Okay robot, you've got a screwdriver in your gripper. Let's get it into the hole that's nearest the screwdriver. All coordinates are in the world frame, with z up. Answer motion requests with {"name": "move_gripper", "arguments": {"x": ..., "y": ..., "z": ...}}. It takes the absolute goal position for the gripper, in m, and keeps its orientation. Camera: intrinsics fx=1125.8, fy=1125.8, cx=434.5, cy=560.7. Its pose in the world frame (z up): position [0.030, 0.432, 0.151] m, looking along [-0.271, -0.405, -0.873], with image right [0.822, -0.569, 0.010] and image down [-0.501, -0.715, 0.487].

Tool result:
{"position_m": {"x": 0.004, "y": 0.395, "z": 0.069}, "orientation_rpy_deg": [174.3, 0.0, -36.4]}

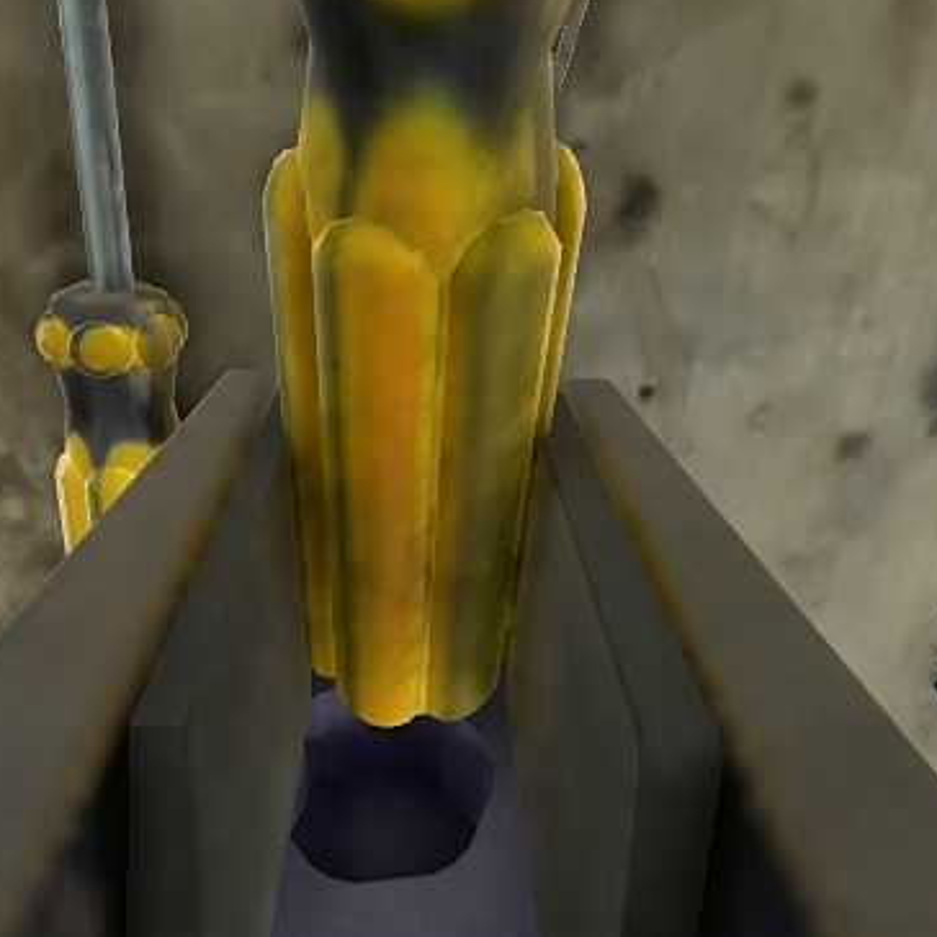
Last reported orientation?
[174.3, 0.0, -36.4]

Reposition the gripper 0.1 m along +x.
{"name": "move_gripper", "arguments": {"x": 0.104, "y": 0.395, "z": 0.069}}

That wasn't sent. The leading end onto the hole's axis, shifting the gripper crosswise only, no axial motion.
{"name": "move_gripper", "arguments": {"x": 0.000, "y": 0.393, "z": 0.079}}
